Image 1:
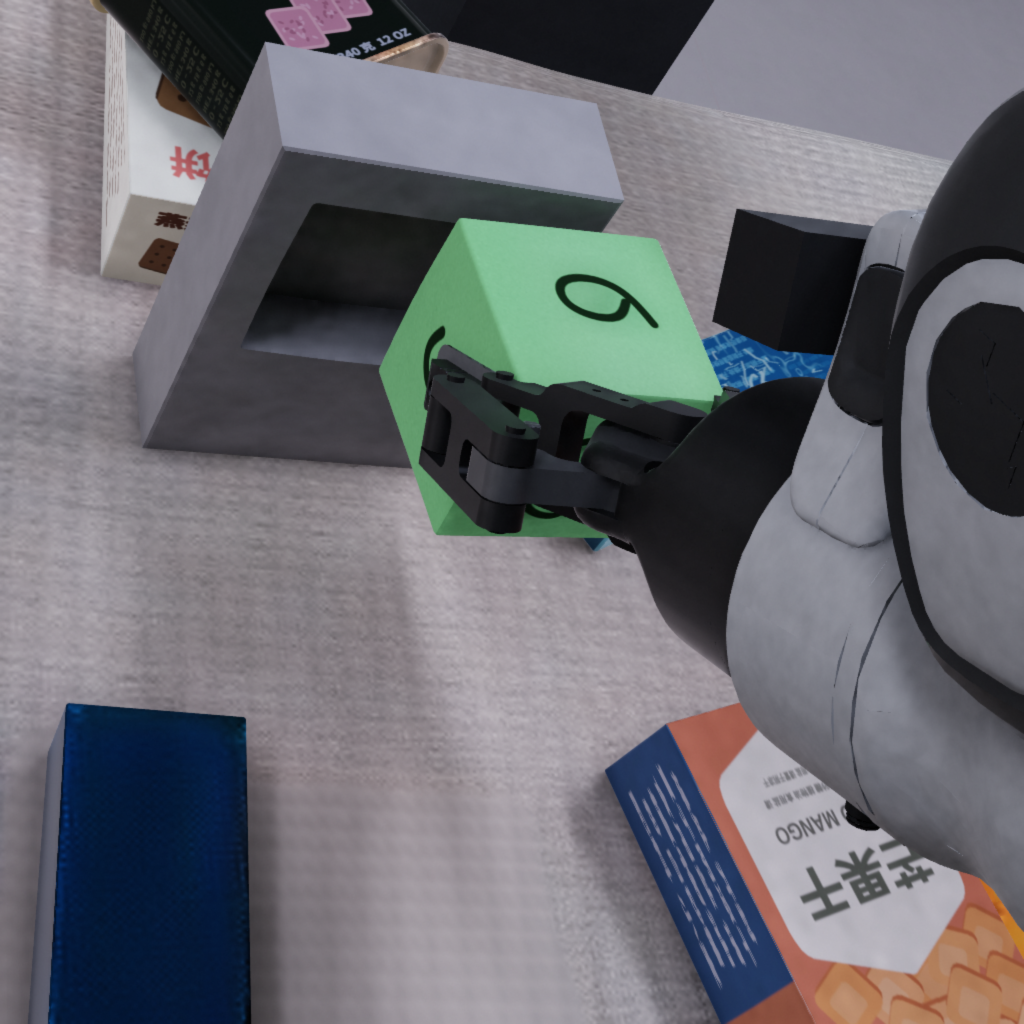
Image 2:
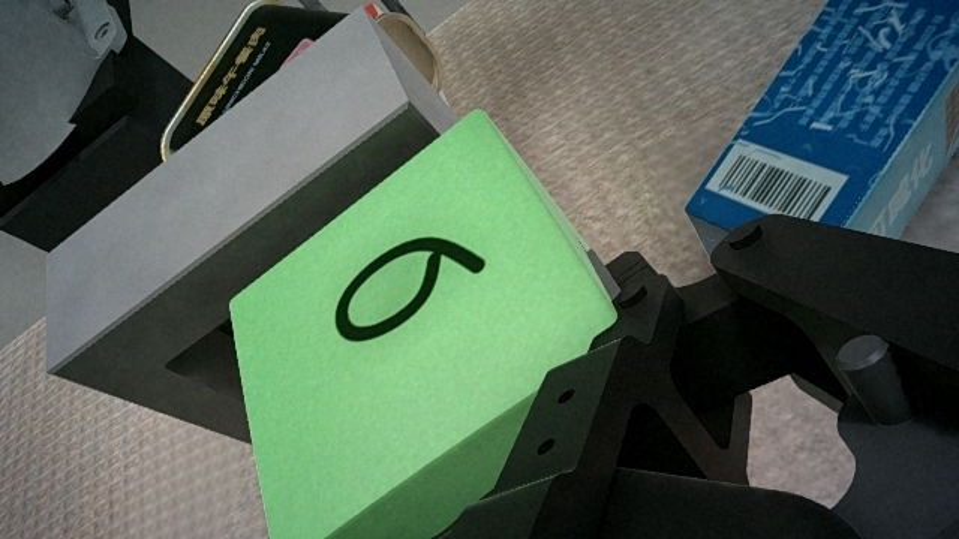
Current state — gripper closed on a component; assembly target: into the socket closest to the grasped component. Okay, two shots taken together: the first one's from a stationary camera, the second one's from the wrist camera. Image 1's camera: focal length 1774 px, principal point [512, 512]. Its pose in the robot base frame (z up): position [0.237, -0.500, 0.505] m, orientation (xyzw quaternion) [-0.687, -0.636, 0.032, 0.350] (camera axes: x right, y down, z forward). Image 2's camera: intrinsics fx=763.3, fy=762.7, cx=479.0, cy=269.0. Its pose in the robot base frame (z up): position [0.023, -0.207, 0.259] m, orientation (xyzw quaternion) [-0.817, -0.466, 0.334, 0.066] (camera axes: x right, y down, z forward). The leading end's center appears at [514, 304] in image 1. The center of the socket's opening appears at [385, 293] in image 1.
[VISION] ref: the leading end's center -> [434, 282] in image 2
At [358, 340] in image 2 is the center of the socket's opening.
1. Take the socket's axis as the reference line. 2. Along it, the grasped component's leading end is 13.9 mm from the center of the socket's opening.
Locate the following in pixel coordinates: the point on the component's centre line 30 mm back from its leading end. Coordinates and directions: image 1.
[541, 375]

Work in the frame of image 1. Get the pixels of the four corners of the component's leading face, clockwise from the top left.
[454, 212], [657, 236], [566, 382], [374, 369]

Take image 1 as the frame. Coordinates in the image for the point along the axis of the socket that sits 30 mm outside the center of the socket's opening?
[400, 370]

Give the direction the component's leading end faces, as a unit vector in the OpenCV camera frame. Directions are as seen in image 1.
[-0.27, -0.79, 0.55]

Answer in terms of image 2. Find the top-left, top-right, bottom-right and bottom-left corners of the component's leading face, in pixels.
[223, 298], [477, 102], [606, 269], [401, 413]

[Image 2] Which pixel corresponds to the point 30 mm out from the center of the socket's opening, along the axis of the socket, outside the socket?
[386, 428]

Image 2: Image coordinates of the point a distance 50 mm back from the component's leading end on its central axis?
[504, 443]

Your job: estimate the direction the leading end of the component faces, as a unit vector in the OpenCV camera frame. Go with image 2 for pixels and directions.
[-0.33, -0.64, 0.70]

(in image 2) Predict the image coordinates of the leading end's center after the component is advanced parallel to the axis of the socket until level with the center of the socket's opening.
[417, 243]

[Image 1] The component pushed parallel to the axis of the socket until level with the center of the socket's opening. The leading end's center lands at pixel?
[506, 269]

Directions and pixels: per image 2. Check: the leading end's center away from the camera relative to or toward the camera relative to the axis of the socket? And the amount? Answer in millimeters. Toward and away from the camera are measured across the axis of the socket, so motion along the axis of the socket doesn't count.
toward, 31.2 mm

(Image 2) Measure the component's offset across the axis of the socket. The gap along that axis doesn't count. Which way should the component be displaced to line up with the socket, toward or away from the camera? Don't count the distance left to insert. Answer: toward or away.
away

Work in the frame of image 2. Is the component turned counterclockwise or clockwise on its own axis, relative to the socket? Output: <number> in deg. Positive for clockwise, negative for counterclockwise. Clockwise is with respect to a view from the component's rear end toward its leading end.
0.5

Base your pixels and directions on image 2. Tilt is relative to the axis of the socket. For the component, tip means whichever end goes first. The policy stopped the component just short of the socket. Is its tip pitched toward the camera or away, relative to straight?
Its tip is pitched away from the camera.

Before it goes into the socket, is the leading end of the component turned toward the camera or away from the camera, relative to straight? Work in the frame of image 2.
away
